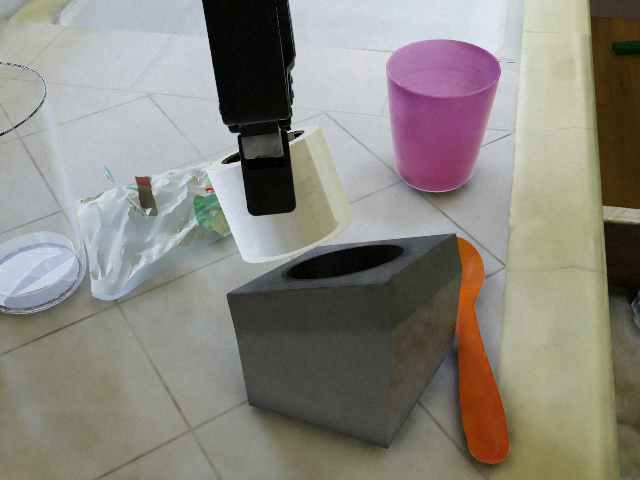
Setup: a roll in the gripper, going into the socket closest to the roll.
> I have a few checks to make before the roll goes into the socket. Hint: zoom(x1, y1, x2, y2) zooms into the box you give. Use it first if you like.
zoom(120, 130, 470, 480)
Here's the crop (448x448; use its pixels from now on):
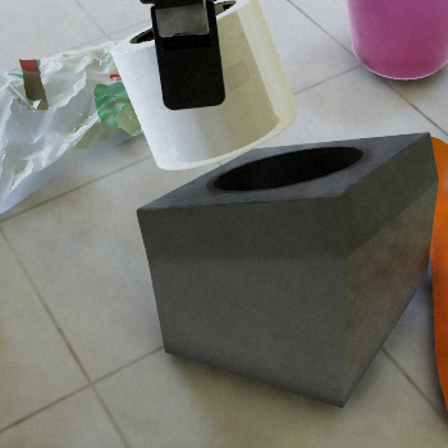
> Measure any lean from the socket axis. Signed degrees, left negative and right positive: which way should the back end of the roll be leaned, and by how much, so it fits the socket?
+8.3°
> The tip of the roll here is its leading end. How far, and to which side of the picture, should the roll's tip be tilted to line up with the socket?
8.3° to the left
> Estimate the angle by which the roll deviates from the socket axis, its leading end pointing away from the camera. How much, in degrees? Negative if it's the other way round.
+5.6
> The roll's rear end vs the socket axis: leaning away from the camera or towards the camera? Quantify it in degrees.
towards, 5.6 degrees
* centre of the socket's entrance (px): (288, 167)
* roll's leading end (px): (227, 137)
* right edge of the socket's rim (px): (363, 151)
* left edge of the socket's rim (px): (212, 184)
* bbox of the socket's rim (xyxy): [213, 146, 363, 191]
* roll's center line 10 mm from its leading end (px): (218, 114)
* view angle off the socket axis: 78.0 degrees
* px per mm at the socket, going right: 2.6
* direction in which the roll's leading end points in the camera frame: [0.34, 0.90, 0.27]
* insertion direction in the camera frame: [0.21, 0.96, 0.17]
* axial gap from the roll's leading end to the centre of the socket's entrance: 16.6 mm
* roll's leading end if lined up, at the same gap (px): (279, 126)
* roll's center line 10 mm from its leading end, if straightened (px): (222, 112)
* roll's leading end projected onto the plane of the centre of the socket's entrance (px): (237, 178)
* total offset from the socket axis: 20.4 mm
